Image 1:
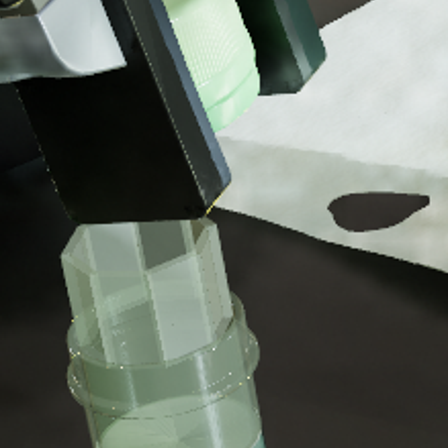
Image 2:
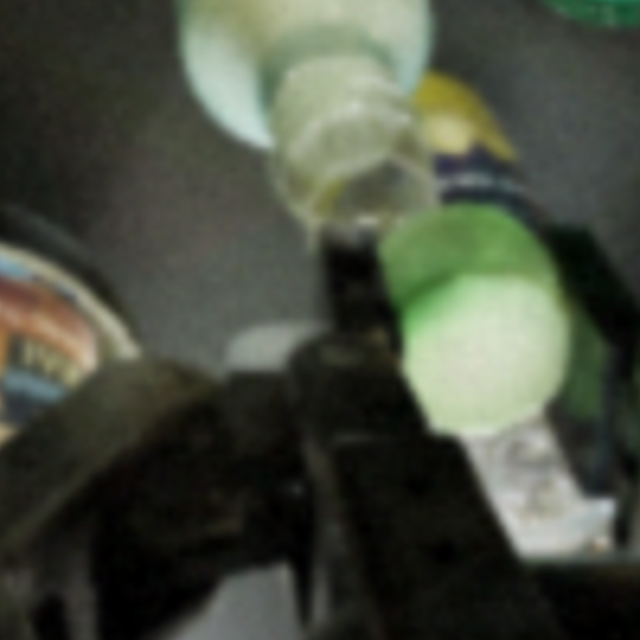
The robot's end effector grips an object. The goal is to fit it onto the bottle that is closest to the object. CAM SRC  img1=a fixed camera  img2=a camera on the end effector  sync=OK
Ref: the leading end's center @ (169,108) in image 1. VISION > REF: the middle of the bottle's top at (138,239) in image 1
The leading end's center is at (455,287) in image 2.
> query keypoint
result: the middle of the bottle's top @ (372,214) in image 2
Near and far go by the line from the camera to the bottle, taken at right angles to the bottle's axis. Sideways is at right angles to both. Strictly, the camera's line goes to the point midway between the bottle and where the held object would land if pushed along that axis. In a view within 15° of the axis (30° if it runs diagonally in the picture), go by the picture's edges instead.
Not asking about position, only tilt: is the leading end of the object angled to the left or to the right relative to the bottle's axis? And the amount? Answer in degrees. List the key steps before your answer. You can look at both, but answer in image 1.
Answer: Leading end at (169,108)
10 mm back along its center line: (146,43)
If it were straight, that would be at (156,40)
The difference has a component of 9.7 px to the left
At about 7.7 px/mm, that's 9.7 / 7.7 = 1.3 mm
Its back end leans asin(1.3 / 10) = 7° that way, so its leading end points to the right
=> 7° right
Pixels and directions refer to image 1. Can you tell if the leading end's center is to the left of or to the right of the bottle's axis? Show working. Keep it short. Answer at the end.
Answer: Leading end at (169,108), bottle at (138,239)
Gap along the axis ≈ 15.3 mm
Pushed straight on, it lands at (188,210)
Its miss has a component of 54.6 px to the right
Scale that way ≈ 7.56 px/mm
Offset = 54.6 / 7.56 = 7.2 mm
=> right
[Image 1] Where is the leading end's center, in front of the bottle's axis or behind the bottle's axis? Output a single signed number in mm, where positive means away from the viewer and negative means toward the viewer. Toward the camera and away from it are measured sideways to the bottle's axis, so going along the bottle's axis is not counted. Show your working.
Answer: Image 1: leading end at (169,108), bottle at (138,239)
Image 2: leading end at (455,287), bottle at (372,214)
Let g be the gap along the axis, d the offset away from image 1's camera, and s the offset to the right in image 1
s ≈ 7.2 mm
In image 1 it looks 16.2 mm out along the axis: 0.89 g + 0.46 d = 16.2
In image 2 it looks 7.2 mm across the axis (right is positive): 0.98 d + 0.22 s = 7.2
Solving: g = 15.2 mm, d = 5.7 mm
=> 5.7
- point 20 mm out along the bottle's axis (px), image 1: (111,105)
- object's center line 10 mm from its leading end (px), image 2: (468,324)
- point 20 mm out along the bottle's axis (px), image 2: (400,292)
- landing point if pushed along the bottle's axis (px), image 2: (430,229)
